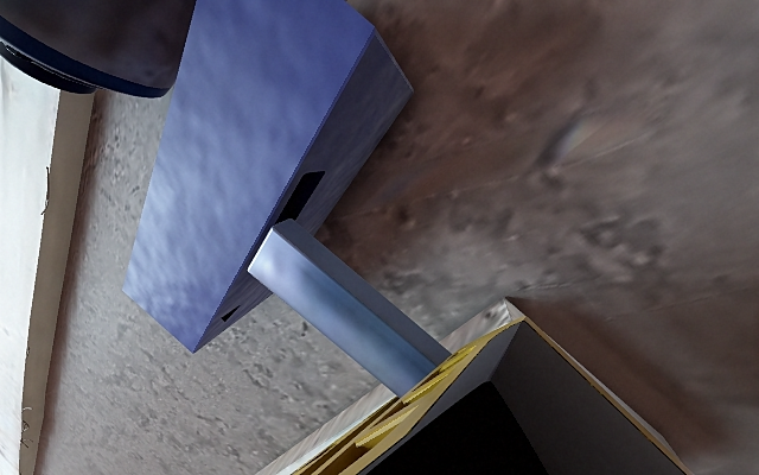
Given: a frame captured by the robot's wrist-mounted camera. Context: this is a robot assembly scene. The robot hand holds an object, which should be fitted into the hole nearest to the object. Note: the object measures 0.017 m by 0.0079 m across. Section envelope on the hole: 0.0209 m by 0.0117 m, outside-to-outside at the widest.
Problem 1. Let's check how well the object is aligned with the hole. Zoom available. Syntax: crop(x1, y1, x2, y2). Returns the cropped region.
crop(110, 30, 500, 420)
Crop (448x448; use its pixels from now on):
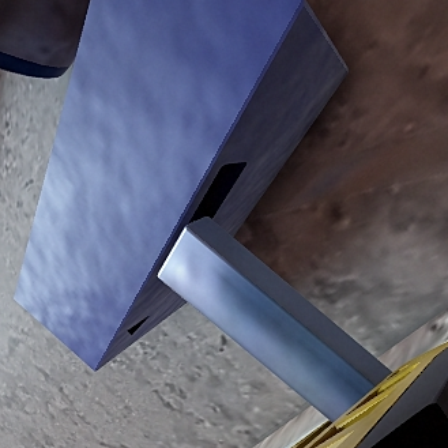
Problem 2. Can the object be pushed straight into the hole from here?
No. Shift the object 14.2 mm up in the image and 5.5 mm farther from the camera. Then guide it straight in.
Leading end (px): (181, 245)
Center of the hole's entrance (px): (216, 195)
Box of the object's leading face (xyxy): [154, 213, 207, 277]
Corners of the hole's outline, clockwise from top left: (222, 164), (248, 161), (212, 219), (184, 230)
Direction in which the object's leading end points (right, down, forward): [-0.76, -0.65, -0.02]
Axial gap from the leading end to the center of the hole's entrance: 4.3 mm
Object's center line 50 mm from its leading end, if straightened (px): (348, 393)
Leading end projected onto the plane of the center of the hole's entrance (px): (166, 232)
